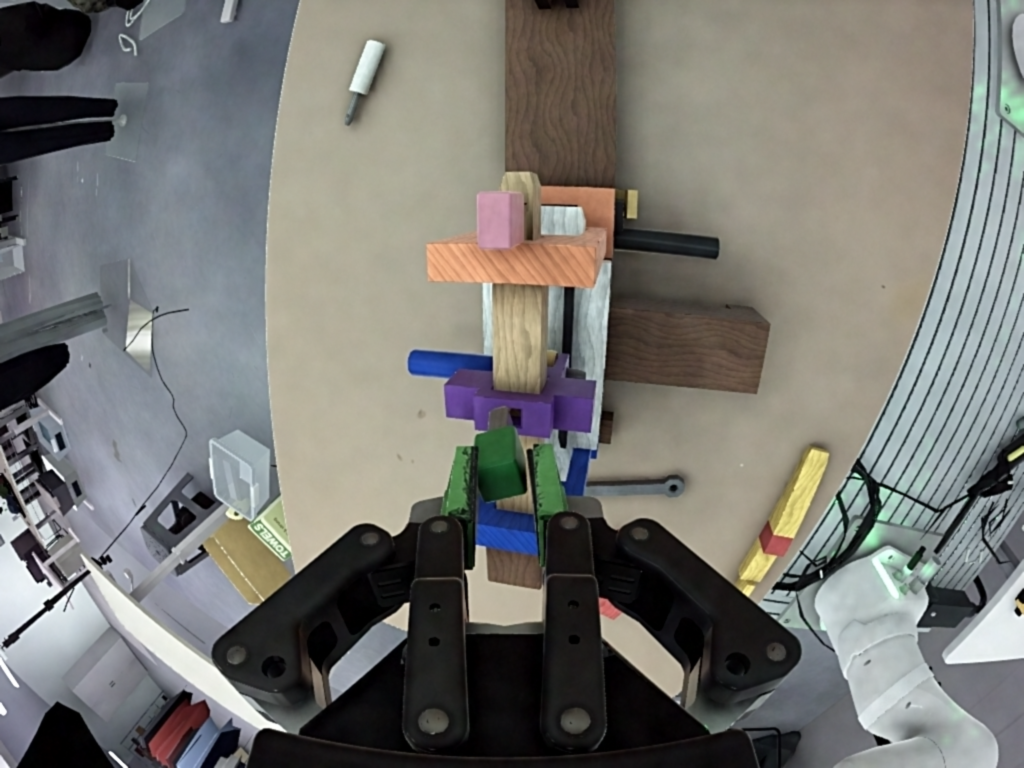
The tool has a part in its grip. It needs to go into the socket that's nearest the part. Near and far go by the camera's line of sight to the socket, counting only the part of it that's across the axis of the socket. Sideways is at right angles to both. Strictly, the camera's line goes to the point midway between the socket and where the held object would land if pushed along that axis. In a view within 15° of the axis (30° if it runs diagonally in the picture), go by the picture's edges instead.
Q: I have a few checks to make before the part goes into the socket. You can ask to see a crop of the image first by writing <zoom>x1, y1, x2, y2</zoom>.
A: <zoom>450, 360, 550, 460</zoom>
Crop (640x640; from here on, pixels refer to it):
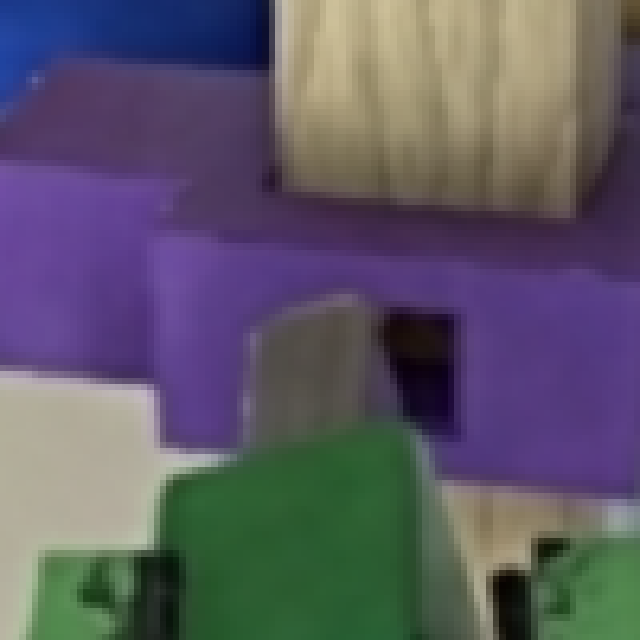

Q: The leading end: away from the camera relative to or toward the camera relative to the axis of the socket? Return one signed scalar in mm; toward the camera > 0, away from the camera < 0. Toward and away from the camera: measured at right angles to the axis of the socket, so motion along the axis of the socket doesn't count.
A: 6

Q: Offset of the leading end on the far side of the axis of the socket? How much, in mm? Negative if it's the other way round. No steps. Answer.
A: -6

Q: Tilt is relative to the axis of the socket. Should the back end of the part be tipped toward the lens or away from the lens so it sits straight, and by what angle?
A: Away from the lens, 6°

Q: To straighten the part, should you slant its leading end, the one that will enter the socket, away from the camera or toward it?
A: toward

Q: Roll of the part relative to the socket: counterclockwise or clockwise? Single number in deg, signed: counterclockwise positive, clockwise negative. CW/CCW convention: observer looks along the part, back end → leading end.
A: 16

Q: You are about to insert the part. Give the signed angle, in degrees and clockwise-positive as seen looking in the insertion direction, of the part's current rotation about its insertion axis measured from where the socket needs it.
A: -16°

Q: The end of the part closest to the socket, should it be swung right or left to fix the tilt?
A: It should be swung right.

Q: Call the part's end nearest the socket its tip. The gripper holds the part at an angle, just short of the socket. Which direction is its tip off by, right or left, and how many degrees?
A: Left, 12 degrees

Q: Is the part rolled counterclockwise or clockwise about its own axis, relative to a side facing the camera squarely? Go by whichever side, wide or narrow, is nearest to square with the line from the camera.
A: Counterclockwise
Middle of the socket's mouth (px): [393, 367]
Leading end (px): [327, 333]
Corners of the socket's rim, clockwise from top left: [328, 302], [458, 315], [457, 432], [330, 418]
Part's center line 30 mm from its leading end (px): [320, 566]
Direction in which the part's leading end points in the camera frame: [-0.01, -0.40, 0.92]
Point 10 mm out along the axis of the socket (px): [359, 434]
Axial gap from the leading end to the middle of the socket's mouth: 9 mm
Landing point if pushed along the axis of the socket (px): [362, 273]
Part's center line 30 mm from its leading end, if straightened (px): [197, 560]
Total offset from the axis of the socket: 8 mm
